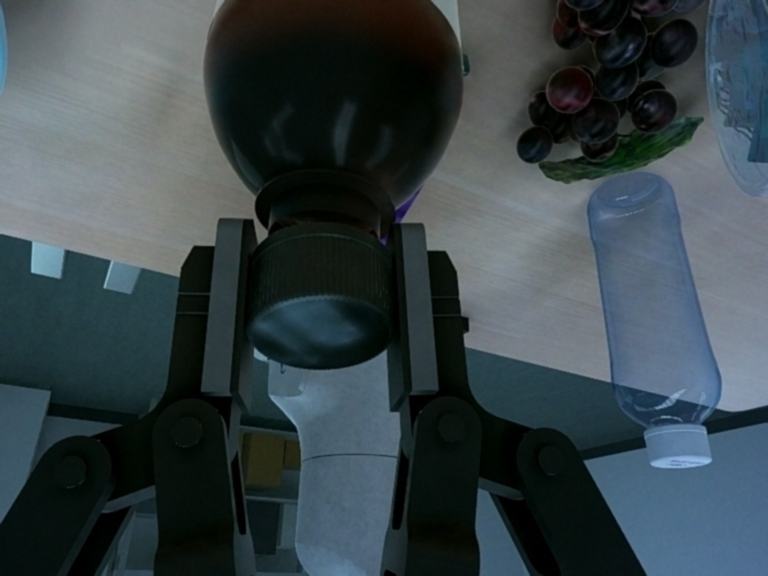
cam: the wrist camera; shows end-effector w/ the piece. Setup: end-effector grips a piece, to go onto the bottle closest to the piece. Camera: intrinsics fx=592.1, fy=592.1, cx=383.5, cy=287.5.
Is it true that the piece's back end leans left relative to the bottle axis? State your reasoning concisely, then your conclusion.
Leading end at (322, 268)
10 mm back along its center line: (322, 306)
If it were straight, that would be at (319, 310)
The difference has a component of 2.6 px right
At about 4.8 px/mm, that's 2.6 / 4.8 = 0.5 mm
Its back end leans asin(0.5 / 10) = 3° that way, so its leading end points left
So: no

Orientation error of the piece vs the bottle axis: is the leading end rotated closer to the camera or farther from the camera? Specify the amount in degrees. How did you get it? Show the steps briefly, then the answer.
If it were straight, the piece would be seen about 62° from end-on
It's seen about 53° from end-on
Its back end leans 62 - 53 = 9° closer to the camera, so its leading end points farther from the camera
So: 9° farther

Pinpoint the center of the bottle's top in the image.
(326, 216)

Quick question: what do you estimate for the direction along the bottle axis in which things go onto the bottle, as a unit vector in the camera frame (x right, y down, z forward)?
[0.02, -0.89, 0.45]

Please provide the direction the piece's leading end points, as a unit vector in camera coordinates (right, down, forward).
[-0.06, -0.82, 0.58]

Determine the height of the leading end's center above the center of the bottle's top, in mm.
13.5

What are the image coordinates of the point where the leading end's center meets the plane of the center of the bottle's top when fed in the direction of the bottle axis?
(326, 216)
